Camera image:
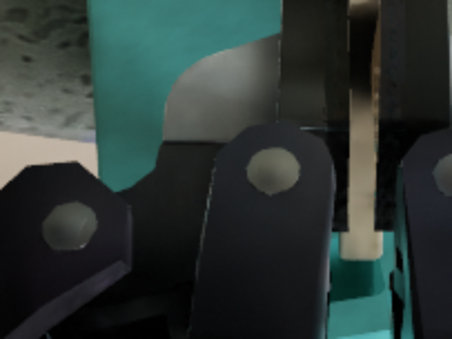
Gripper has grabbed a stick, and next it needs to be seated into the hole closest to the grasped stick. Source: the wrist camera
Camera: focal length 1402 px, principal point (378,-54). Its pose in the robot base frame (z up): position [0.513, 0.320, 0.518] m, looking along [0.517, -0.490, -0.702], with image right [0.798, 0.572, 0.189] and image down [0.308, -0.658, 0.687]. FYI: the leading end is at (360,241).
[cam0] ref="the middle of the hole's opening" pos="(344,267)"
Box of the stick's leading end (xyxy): [338, 221, 382, 261]
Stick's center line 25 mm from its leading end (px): (361,152)
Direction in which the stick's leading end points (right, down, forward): [-0.02, 0.63, 0.78]
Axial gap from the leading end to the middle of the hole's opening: 5 mm
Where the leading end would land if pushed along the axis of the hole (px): (359,259)
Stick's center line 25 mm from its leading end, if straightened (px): (363,132)

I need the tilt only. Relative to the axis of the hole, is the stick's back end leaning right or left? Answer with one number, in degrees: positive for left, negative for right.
0

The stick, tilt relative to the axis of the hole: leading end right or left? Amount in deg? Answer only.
0 degrees

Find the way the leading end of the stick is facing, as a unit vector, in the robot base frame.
[0.58, -0.81, -0.12]

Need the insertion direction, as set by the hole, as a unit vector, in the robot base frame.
[0.56, -0.83, 0.00]

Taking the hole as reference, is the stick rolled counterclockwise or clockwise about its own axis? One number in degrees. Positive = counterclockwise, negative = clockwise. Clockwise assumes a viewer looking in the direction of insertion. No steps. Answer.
-10

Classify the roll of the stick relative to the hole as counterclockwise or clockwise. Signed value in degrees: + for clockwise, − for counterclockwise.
10

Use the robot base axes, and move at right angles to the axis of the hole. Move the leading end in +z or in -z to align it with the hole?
+z

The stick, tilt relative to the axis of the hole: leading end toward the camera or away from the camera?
Away

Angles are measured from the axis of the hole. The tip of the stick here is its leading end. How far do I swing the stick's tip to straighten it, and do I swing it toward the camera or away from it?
7°, toward the camera

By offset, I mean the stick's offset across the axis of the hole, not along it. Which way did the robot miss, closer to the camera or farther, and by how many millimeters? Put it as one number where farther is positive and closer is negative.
+2 mm

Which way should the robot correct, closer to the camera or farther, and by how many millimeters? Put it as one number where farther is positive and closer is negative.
-2 mm
